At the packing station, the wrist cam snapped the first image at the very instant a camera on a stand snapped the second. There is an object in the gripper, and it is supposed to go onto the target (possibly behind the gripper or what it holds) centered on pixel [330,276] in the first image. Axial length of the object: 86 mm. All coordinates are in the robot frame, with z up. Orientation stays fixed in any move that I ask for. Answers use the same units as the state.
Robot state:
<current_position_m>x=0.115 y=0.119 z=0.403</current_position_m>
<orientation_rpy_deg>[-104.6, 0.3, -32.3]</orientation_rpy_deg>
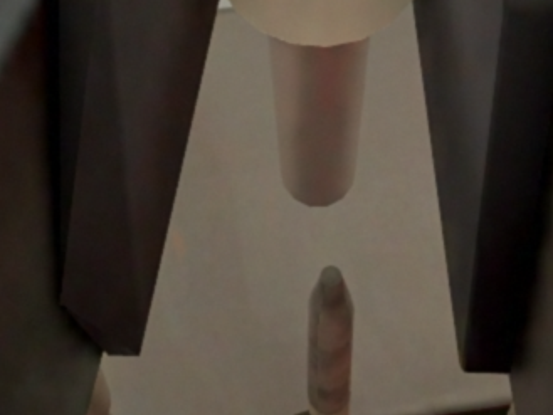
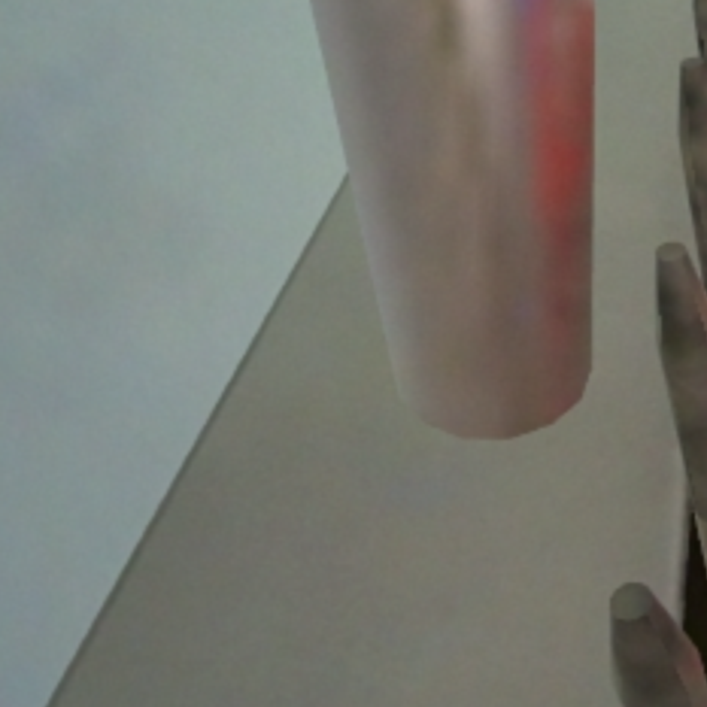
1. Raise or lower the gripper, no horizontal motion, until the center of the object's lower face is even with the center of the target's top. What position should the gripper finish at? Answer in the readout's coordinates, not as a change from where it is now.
x=0.115 y=0.119 z=0.372
